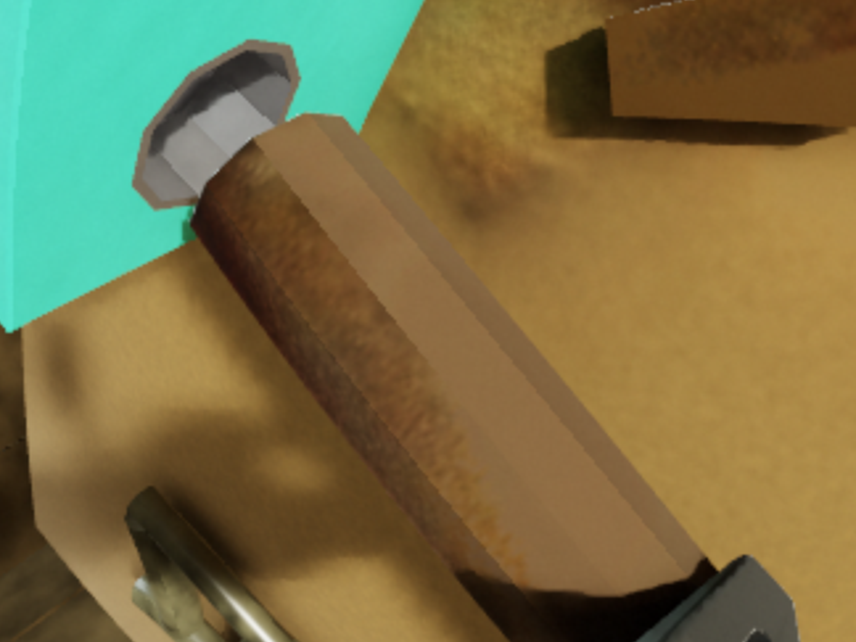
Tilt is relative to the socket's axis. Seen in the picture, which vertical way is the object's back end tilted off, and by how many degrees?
Down, 8°
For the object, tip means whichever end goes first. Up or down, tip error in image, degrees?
Up 8°
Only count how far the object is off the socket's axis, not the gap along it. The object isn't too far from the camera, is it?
Yes, it is.
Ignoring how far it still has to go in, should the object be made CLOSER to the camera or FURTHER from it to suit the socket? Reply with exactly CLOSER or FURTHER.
CLOSER
